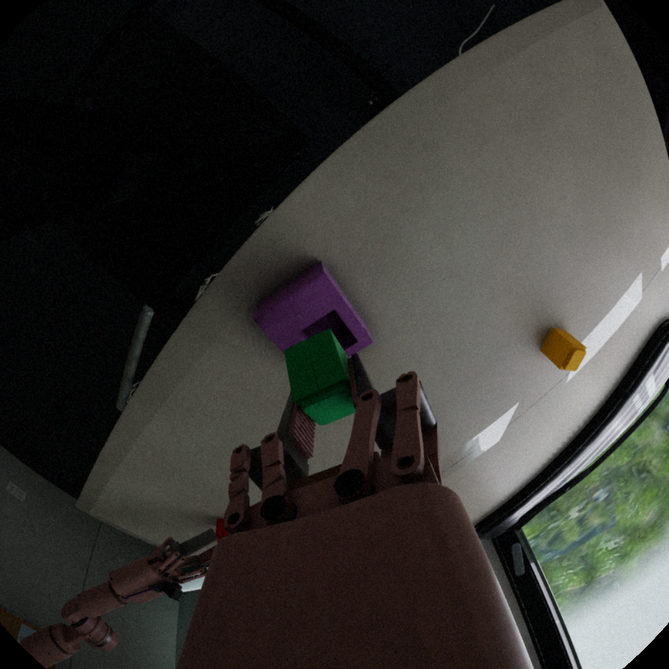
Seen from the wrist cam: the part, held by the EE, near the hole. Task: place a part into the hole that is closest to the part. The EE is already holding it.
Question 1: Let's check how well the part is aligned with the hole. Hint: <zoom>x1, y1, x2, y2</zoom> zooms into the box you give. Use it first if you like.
<zoom>200, 240, 410, 450</zoom>
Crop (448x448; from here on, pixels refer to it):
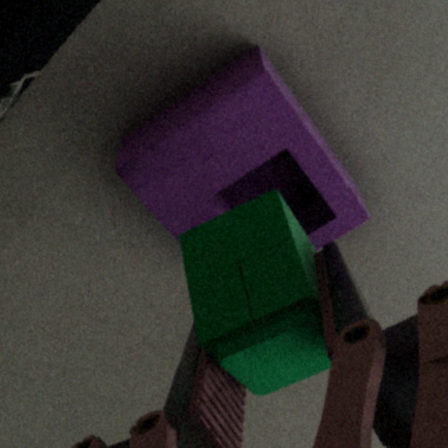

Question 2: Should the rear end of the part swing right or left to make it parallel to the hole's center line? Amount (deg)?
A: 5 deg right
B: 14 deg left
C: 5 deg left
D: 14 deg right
C

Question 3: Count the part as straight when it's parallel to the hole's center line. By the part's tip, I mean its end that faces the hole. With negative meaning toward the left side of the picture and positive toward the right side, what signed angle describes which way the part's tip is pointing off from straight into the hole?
-5°

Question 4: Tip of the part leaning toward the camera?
Yes

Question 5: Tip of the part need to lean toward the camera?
No

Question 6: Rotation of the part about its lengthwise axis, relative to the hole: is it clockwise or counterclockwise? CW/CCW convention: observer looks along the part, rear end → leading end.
clockwise

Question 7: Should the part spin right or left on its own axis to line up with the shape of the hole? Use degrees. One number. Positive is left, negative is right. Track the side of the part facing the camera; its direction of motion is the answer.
8

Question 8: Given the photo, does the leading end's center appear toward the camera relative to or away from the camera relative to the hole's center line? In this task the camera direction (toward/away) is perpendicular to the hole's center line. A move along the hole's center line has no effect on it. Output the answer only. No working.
toward

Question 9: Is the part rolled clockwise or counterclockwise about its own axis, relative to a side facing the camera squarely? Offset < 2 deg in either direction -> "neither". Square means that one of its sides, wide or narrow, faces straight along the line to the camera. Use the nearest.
counterclockwise

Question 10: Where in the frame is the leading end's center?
(249, 241)

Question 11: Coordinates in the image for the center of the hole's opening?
(272, 209)

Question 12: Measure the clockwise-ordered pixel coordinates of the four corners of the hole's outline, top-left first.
(204, 201), (286, 148), (337, 217), (259, 264)

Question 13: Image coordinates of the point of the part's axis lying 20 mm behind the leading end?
(263, 293)

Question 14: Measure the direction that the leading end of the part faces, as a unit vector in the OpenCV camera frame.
[-0.24, -0.69, 0.69]

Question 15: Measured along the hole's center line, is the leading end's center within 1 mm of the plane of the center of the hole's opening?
no

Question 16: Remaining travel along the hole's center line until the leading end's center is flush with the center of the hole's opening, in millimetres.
29.8 mm

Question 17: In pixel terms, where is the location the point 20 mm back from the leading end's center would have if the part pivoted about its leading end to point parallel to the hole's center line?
(254, 282)

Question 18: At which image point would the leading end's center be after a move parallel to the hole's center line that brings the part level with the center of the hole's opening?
(243, 193)

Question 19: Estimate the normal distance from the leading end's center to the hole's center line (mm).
12.1 mm
